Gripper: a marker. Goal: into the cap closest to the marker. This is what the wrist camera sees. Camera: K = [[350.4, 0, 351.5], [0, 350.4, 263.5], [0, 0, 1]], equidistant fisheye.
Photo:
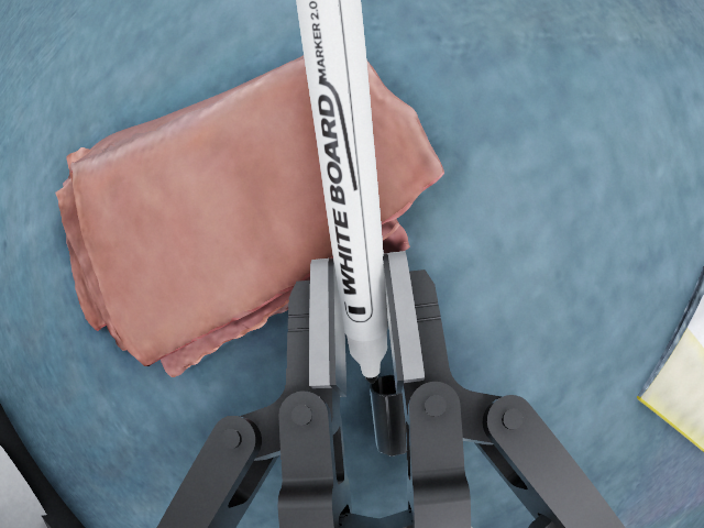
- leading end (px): (372, 382)
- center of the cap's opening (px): (388, 384)
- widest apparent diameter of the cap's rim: 35 px
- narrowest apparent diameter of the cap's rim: 19 px
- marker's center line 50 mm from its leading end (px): (359, 262)
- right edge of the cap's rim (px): (406, 382)
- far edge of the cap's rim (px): (387, 375)
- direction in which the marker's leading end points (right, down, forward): [0.11, 0.88, 0.46]
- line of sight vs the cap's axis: 56.6°
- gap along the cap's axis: 3.1 mm
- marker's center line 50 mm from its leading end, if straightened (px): (355, 248)
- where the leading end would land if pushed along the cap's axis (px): (372, 389)
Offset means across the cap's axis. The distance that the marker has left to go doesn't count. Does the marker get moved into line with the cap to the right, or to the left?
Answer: right
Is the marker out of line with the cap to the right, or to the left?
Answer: left
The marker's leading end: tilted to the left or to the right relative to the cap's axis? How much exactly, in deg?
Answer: left, 0.9°
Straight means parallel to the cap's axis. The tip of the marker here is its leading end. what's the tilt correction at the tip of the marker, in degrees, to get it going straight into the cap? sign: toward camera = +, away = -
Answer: +14.5°
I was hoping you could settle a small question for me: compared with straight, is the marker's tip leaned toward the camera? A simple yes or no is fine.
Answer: No
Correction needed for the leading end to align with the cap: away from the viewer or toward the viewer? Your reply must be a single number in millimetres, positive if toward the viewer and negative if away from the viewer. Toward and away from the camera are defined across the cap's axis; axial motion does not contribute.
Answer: -1.9
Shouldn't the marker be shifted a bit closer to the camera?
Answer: No
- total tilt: 14.5°
